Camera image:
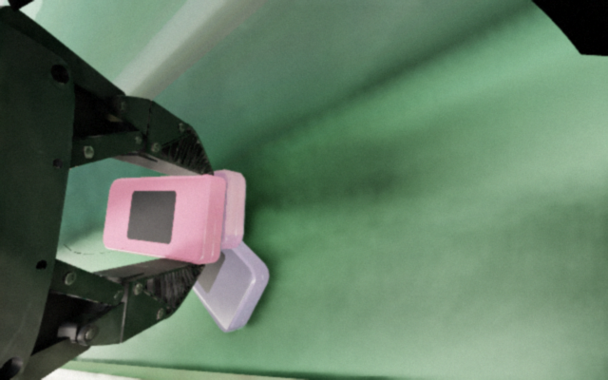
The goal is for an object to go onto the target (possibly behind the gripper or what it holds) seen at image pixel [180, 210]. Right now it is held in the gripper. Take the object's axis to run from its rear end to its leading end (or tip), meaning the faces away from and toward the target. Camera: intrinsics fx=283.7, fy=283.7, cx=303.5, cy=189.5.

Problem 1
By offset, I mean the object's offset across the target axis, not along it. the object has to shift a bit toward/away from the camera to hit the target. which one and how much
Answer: away, 2.8 mm
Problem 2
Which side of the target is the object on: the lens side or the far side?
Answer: the lens side
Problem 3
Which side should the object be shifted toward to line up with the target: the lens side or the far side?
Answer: the far side
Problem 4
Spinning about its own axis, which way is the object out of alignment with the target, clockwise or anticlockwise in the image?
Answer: It's out clockwise.
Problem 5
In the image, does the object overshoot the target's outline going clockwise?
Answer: Yes.
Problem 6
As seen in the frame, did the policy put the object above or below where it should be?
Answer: Below
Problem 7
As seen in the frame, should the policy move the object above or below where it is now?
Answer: Above
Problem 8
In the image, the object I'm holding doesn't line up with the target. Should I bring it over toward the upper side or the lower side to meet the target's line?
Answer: upper
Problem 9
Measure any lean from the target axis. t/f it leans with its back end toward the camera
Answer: true
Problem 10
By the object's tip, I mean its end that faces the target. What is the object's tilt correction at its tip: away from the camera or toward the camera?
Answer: The tip needs 7° toward the camera.
